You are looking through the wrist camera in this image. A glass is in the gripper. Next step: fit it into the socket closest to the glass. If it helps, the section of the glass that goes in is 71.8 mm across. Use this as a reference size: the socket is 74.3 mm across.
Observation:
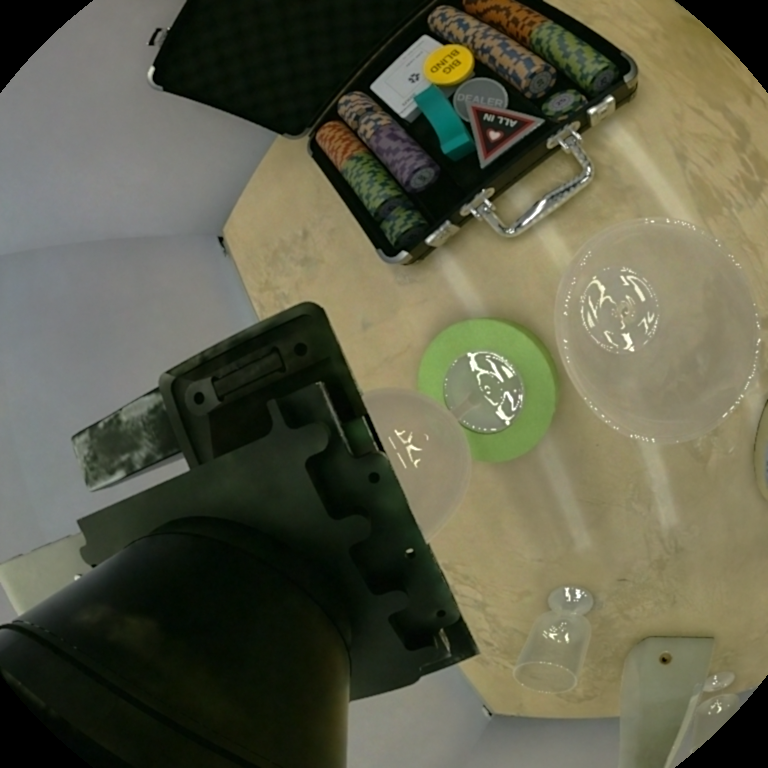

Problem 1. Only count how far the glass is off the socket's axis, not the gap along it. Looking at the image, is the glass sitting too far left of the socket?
No
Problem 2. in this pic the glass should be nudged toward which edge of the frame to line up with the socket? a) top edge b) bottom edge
b
